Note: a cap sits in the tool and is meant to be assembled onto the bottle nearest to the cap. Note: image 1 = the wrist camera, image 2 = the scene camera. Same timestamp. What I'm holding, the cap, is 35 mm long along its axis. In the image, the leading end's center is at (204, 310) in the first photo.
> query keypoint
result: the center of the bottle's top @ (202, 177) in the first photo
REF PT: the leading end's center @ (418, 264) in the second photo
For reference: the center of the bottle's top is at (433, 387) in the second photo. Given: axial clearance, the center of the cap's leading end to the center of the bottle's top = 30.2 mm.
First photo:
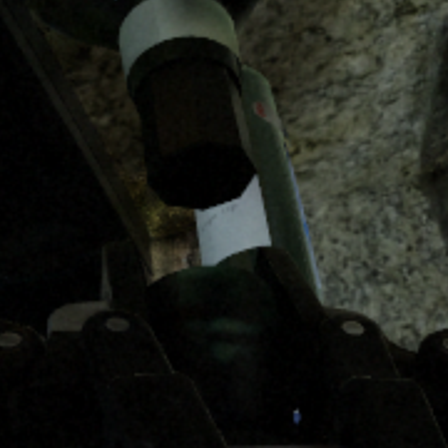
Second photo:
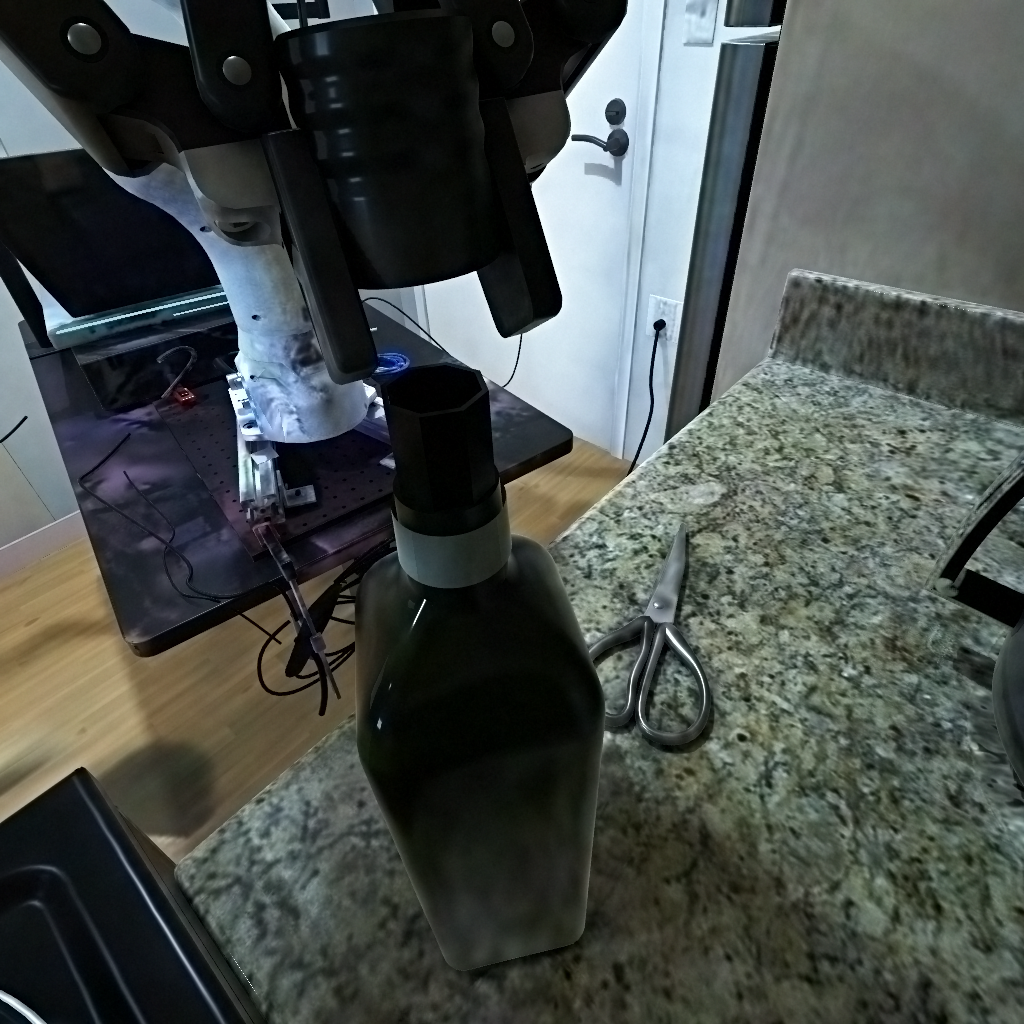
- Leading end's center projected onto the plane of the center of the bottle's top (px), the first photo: (189, 198)
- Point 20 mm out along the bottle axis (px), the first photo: (213, 250)
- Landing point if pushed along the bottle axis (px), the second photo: (437, 405)

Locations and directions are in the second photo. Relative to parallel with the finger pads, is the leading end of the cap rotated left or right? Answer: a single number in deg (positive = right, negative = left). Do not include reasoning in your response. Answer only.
0

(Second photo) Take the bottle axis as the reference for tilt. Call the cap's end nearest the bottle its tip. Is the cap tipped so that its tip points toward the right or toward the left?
Its tip points toward the right.

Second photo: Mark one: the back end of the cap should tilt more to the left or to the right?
right
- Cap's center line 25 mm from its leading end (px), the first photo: (215, 414)

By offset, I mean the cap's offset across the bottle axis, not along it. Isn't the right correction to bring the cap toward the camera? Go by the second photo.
No

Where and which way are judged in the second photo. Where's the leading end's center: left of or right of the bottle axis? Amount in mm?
Right, 0.4 mm
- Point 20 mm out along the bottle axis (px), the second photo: (421, 301)

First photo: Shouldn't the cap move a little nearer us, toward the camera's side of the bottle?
Yes
